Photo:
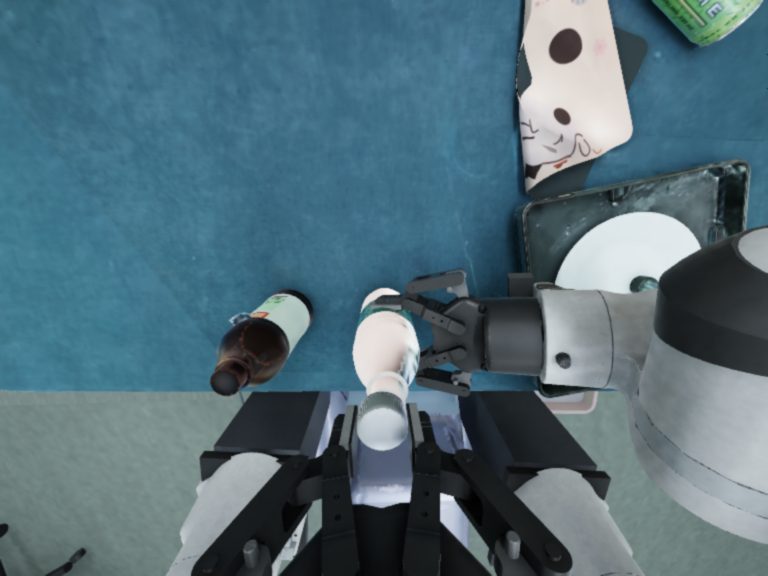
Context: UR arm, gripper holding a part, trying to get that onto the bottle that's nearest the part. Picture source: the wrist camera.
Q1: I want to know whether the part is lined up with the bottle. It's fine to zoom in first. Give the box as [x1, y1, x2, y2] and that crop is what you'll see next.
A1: [330, 360, 430, 460]
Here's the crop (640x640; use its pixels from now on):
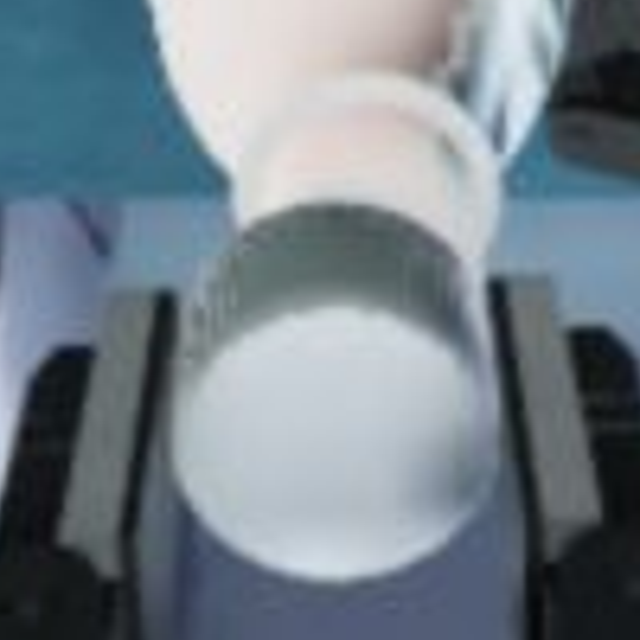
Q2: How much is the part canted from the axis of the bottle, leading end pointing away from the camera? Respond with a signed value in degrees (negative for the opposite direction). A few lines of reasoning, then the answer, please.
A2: Leading end at (335, 334)
10 mm back along its center line: (335, 396)
If it were straight, that would be at (335, 398)
The difference has a component of 1.6 px toward the camera
At about 8.54 px/mm, that's 1.6 / 8.54 = 0.2 mm
Its tail end leans asin(0.2 / 10) = 1° that way, so its leading end points away from the camera
Final answer: 1
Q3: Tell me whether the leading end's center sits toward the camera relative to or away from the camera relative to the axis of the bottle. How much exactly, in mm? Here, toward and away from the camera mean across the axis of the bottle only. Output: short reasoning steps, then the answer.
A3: Leading end at (335, 334), bottle at (369, 276)
Gap along the axis ≈ 10.6 mm
Pushed straight on, it lands at (335, 273)
Its miss has a component of 3.4 px toward the camera
Scale that way ≈ 7.89 px/mm
Offset = 3.4 / 7.89 = 0.4 mm
Final answer: 0.4 mm toward
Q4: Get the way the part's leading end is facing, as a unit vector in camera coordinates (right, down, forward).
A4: [-0.01, -0.23, 0.97]
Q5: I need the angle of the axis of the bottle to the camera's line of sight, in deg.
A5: 35
